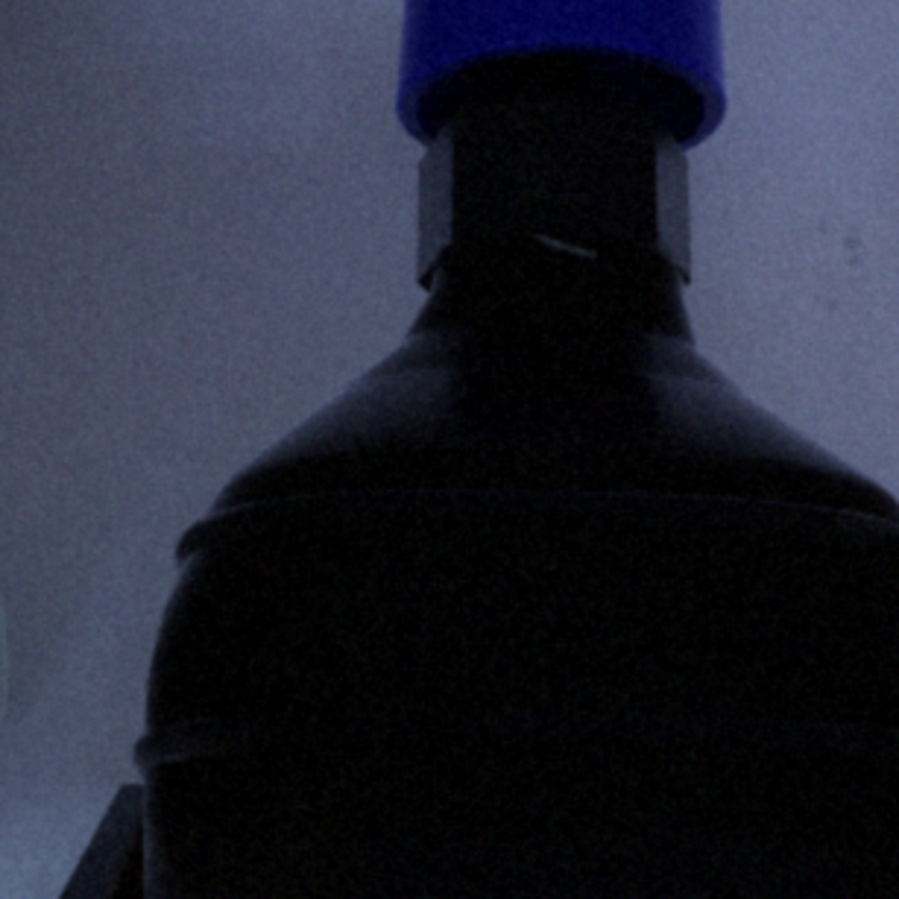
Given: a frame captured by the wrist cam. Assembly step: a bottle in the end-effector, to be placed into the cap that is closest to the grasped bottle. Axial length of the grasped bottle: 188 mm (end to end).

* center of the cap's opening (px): x=559, y=116
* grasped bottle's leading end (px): x=553, y=159
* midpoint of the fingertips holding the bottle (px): x=558, y=882
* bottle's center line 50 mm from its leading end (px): x=552, y=639
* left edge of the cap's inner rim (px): x=415, y=116
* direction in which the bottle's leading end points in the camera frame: [0.01, -0.96, 0.27]
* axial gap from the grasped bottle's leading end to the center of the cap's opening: 2.4 mm
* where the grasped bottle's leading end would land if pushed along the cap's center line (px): x=553, y=137
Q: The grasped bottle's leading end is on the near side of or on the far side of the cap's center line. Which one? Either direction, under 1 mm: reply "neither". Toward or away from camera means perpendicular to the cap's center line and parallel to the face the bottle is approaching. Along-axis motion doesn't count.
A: far side
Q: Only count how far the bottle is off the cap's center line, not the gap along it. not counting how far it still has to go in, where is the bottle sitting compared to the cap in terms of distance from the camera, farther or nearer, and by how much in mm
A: farther, 5.4 mm
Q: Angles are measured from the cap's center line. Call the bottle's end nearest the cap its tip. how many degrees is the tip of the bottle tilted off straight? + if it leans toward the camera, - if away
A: -7.5°
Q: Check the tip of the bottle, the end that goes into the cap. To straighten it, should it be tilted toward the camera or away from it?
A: Toward the camera
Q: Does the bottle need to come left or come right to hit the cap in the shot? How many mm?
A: Right, 0.6 mm
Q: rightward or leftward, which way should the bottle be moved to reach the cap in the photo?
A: rightward
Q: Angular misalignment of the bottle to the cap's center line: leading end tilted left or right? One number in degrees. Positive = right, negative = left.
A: -0.4
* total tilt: 7.5°
